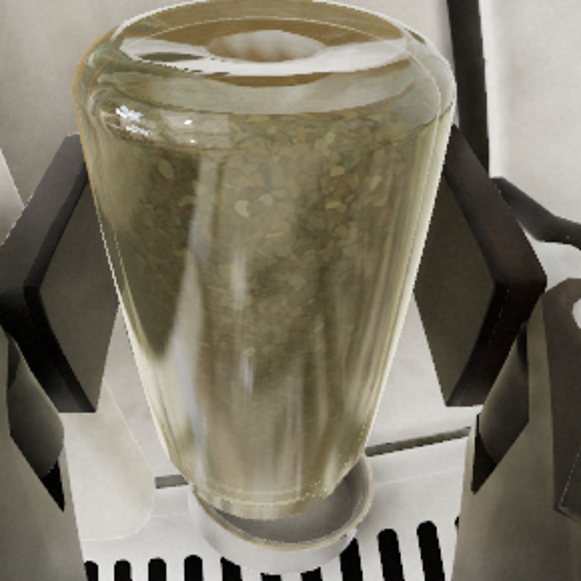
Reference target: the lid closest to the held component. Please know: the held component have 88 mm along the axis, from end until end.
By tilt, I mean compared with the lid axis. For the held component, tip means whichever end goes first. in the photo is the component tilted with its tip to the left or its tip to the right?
right
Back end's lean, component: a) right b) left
b
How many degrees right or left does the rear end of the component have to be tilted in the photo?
5° right.
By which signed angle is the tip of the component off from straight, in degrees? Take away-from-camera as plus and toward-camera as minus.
+13°
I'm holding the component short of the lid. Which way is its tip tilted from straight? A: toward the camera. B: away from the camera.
B
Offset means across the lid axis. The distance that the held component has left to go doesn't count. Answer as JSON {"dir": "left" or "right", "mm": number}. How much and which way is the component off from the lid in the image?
{"dir": "left", "mm": 6.2}
